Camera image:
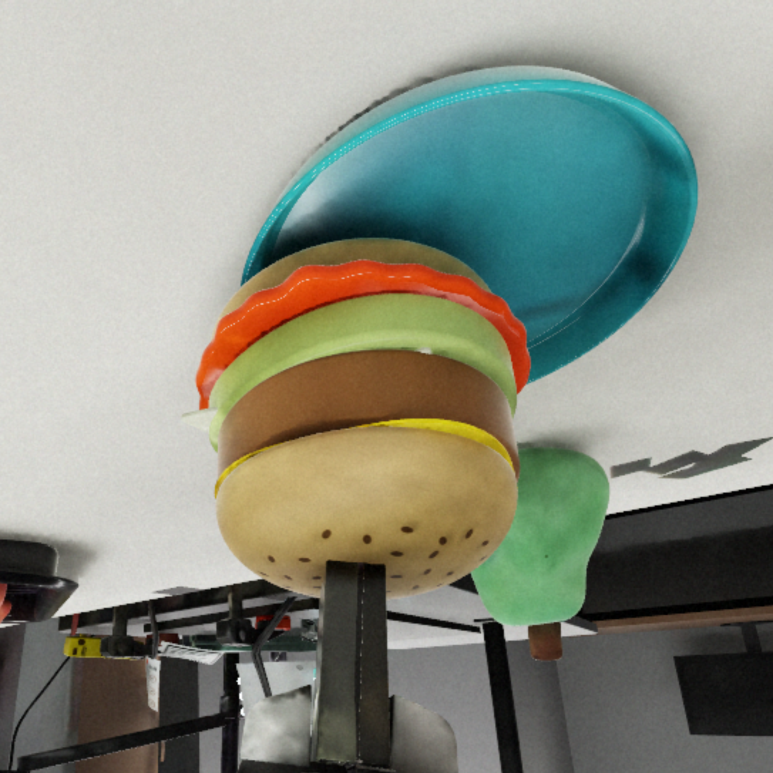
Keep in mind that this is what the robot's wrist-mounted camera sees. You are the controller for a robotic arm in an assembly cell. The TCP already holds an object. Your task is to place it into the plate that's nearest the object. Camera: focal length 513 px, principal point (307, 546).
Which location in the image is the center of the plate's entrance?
(445, 311)
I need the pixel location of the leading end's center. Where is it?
(348, 351)
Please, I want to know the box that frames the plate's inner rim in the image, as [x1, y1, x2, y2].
[246, 92, 688, 410]
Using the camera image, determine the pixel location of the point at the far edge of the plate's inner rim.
(441, 407)
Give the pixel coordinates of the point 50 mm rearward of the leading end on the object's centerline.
(362, 537)
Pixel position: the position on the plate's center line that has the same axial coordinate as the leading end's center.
(447, 327)
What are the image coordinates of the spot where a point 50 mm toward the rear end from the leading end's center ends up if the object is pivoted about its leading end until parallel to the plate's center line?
(363, 541)
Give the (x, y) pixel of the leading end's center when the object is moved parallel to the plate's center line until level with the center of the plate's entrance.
(347, 336)
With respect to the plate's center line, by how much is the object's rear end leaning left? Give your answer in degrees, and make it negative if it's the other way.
0
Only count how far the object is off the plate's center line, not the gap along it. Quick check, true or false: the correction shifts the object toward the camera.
True
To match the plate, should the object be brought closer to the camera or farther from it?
Closer
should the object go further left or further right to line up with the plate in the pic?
further right
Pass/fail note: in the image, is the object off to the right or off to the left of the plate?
Off to the left
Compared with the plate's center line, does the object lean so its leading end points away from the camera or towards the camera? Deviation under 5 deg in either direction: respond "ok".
ok
